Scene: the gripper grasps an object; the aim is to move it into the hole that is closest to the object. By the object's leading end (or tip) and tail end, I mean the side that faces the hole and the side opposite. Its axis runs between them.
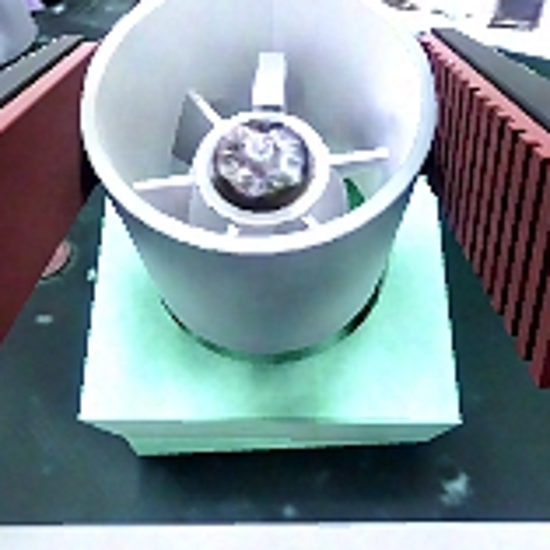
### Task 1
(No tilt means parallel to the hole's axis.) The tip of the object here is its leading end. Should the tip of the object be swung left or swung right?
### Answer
It should be swung right.

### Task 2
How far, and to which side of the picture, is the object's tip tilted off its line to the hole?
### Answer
2° to the left

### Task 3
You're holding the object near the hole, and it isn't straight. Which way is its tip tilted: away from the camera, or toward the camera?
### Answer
toward
